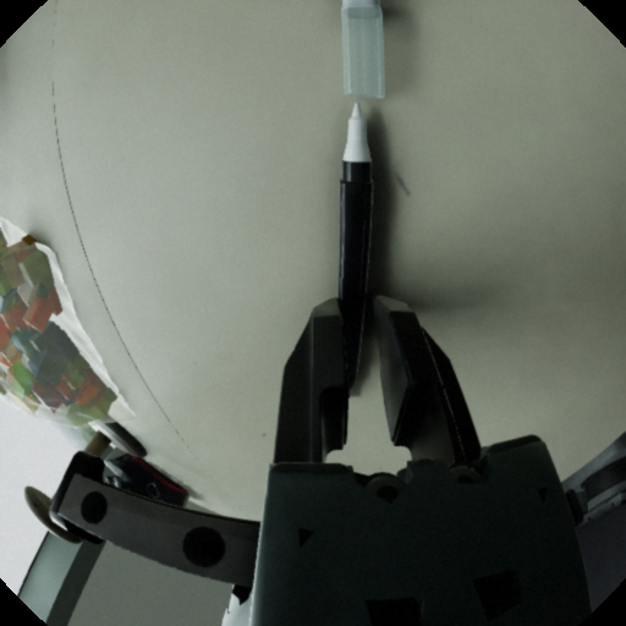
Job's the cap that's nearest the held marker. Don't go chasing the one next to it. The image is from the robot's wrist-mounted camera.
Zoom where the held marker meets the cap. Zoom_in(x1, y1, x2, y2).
zoom_in(270, 70, 410, 210)
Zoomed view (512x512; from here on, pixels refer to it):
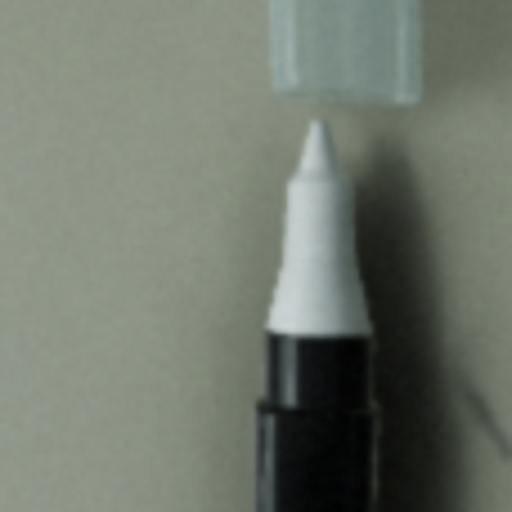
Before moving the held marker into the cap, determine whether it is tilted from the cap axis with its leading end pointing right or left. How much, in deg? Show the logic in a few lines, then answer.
Leading end at (319, 118)
30 mm back along its center line: (316, 480)
If it were straight, that would be at (318, 479)
The difference has a component of 1.8 px left
At about 12.25 px/mm, that's 1.8 / 12.25 = 0.1 mm
Its back end leans asin(0.1 / 30) = 0° that way
Final answer: 0°
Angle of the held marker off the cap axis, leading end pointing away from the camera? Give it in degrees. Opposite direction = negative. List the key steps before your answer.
Leading end at (319, 118)
30 mm back along its center line: (316, 480)
If it were straight, that would be at (318, 479)
The difference has a component of 0.1 px toward the camera
At about 3.02 px/mm, that's 0.1 / 3.02 = 0.0 mm
Its back end leans asin(0.0 / 30) = 0° that way
Final answer: 0
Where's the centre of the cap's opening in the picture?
(348, 96)
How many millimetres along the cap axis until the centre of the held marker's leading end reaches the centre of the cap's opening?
1.7 mm
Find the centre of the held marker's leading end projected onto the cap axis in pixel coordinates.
(348, 117)
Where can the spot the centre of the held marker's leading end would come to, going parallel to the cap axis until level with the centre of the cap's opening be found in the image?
(319, 97)
